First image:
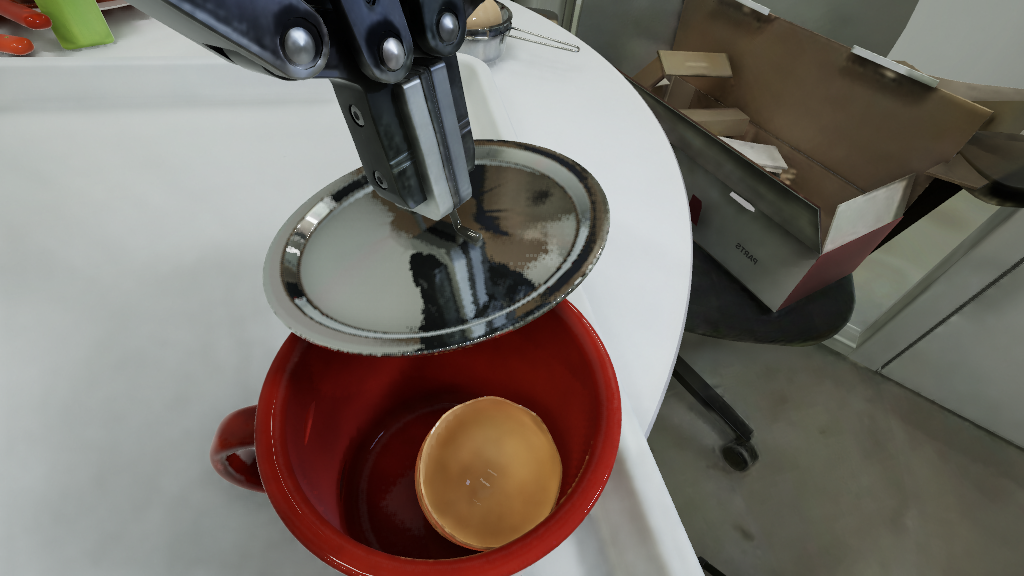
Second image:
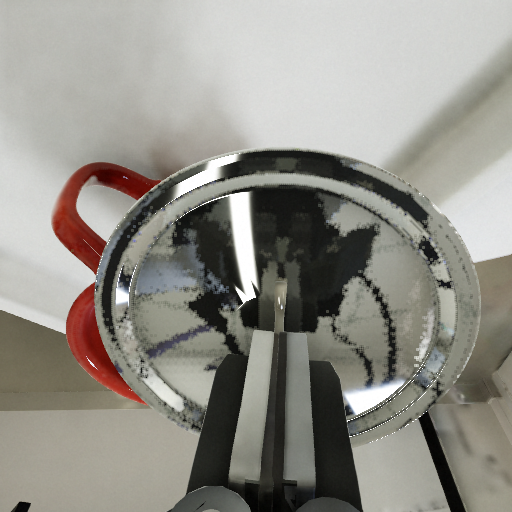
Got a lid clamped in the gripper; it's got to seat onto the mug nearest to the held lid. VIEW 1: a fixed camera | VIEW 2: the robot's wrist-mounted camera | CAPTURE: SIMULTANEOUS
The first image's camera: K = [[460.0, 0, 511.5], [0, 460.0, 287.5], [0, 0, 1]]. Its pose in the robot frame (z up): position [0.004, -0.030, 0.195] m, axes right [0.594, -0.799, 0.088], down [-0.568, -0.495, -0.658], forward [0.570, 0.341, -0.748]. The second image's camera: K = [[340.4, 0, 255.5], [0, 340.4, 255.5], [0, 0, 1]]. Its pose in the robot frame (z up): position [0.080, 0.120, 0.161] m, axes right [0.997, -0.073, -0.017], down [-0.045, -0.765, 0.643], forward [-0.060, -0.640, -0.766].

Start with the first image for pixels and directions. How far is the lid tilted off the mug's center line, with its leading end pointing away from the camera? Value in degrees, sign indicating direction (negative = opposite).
-7
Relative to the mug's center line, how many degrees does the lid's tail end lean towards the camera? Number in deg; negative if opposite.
-7
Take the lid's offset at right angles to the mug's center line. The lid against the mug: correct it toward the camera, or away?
toward the camera
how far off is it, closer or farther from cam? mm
farther, 44.1 mm
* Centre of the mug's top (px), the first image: [448, 380]
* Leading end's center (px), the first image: [440, 231]
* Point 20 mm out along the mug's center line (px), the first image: [446, 336]
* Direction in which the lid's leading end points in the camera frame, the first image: [0.12, 0.72, 0.68]
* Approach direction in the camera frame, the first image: [-0.09, 0.66, 0.75]
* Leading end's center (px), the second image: [278, 330]
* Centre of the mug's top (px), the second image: [195, 358]
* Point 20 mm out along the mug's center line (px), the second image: [185, 411]
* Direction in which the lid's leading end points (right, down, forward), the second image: [0.08, -0.46, 0.89]
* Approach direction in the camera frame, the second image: [0.02, -0.64, 0.77]
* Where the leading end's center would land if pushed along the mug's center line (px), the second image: [276, 298]
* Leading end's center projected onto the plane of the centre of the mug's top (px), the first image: [441, 259]
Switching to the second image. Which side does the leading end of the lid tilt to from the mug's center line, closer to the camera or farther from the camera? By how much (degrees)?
Farther, 12°
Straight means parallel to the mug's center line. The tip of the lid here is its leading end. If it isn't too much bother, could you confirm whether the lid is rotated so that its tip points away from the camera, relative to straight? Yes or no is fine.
Yes
